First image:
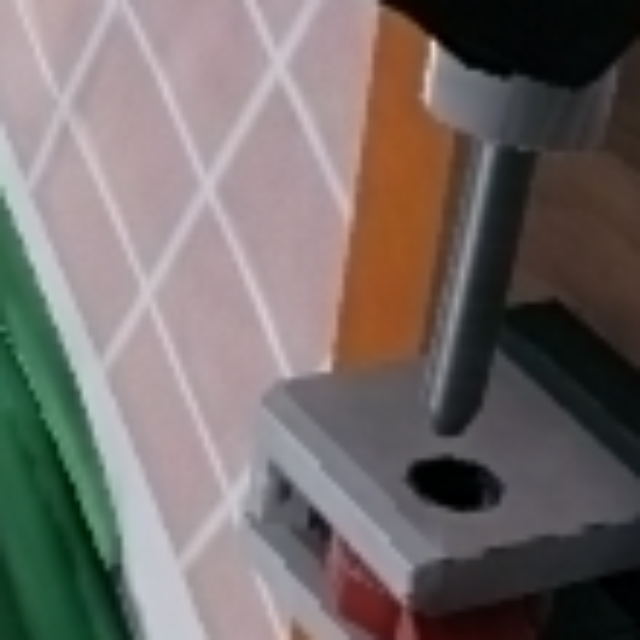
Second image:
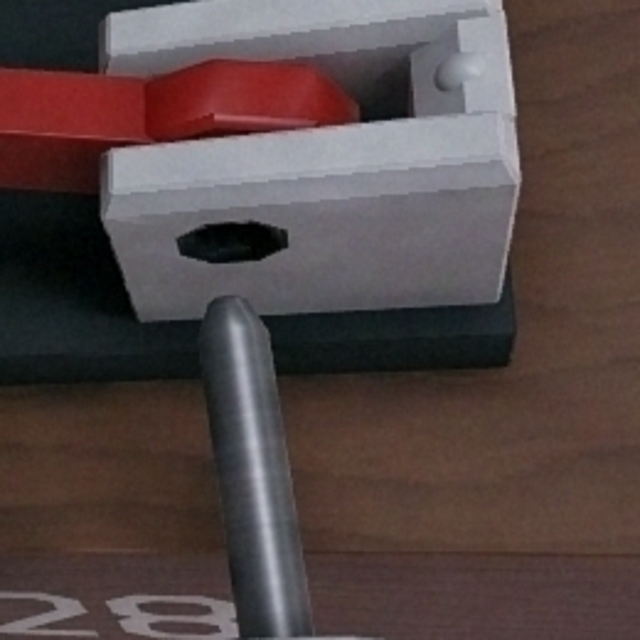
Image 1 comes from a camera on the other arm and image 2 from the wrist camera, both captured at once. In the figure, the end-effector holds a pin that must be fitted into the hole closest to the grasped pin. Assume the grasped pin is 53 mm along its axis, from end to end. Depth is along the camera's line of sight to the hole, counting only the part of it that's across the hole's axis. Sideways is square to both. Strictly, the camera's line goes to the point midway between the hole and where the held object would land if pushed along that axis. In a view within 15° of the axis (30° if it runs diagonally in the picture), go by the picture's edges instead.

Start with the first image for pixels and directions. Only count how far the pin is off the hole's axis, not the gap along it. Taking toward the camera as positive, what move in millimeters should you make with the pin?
-2 mm

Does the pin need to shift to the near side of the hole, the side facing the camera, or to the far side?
far

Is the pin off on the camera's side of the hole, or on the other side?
the camera's side

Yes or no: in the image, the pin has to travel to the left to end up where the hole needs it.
No

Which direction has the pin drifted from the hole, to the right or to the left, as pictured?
It has drifted to the left.

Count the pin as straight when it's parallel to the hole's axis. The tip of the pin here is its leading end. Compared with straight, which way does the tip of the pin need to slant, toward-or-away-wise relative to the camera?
Away from the camera

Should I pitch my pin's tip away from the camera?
Yes.

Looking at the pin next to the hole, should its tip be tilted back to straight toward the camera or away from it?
Its tip should be tilted back away from the camera.

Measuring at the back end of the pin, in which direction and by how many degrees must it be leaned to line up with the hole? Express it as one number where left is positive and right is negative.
+2°
